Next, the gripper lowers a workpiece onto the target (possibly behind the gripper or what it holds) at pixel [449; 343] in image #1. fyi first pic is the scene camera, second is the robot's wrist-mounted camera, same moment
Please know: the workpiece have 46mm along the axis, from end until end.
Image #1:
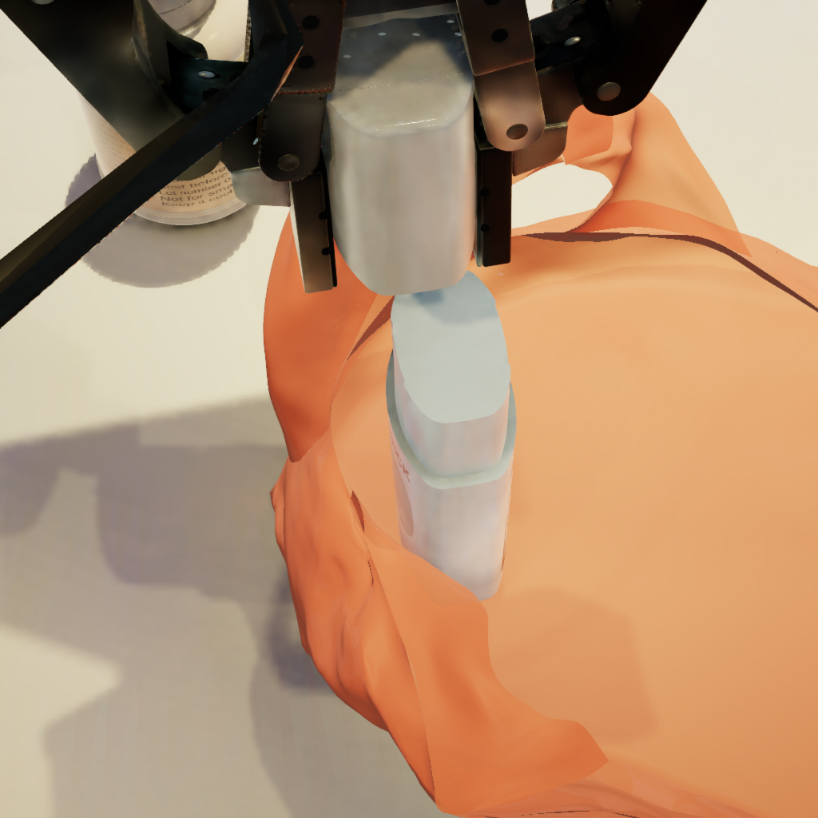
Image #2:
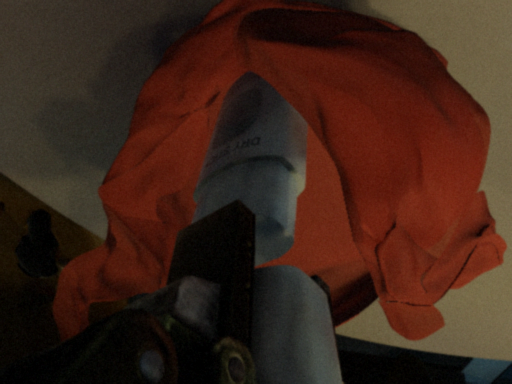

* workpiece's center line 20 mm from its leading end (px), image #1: (396, 143)
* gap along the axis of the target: 32.4 mm
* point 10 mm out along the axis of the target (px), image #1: (449, 319)
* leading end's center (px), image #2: (240, 313)
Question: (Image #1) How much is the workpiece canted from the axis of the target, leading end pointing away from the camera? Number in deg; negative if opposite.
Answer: -9
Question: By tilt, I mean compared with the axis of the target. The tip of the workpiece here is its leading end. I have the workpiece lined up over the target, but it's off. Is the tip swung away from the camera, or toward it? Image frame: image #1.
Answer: Toward the camera.
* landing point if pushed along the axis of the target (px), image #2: (255, 221)
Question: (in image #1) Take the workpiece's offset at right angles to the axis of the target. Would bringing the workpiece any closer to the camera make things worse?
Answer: No
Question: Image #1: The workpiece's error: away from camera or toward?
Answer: Away from the camera.
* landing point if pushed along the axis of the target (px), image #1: (405, 297)
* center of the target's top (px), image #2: (236, 246)
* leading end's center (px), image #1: (401, 214)
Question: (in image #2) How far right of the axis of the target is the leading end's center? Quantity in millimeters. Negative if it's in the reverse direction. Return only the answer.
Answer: 4.6
